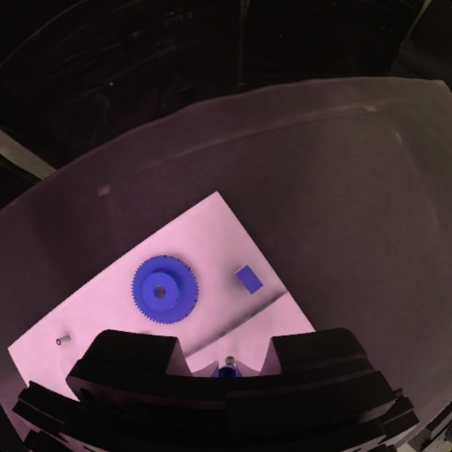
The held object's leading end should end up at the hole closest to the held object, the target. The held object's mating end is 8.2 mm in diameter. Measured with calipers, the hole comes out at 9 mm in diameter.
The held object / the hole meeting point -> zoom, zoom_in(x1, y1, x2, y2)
zoom_in(190, 310, 290, 410)
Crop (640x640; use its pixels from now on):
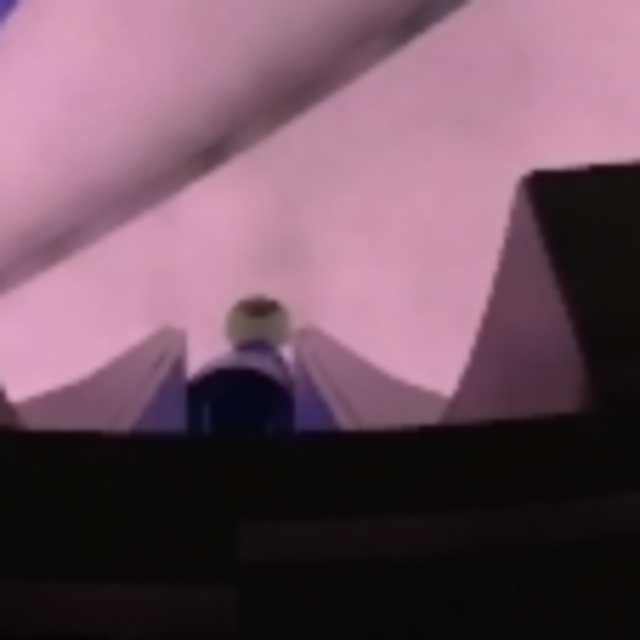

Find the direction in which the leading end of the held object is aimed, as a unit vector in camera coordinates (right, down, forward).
[0.09, 0.42, 0.90]

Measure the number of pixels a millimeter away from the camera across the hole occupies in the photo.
6.3

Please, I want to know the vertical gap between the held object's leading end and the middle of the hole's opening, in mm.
19.6 mm

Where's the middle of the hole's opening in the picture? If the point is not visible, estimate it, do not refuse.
(258, 326)

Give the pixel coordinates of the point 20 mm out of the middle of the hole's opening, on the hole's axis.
(259, 390)

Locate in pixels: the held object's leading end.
(254, 371)

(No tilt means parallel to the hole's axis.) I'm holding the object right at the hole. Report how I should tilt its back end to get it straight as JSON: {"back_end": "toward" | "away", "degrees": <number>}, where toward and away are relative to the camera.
{"back_end": "away", "degrees": 15}

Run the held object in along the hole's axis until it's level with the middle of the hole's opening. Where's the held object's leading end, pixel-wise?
(254, 309)

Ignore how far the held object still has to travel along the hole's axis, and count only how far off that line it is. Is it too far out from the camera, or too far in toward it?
Too far in toward the camera, 2.7 mm.

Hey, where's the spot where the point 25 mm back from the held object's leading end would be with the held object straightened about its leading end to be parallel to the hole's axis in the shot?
(255, 468)

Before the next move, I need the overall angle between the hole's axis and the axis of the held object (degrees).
15 degrees
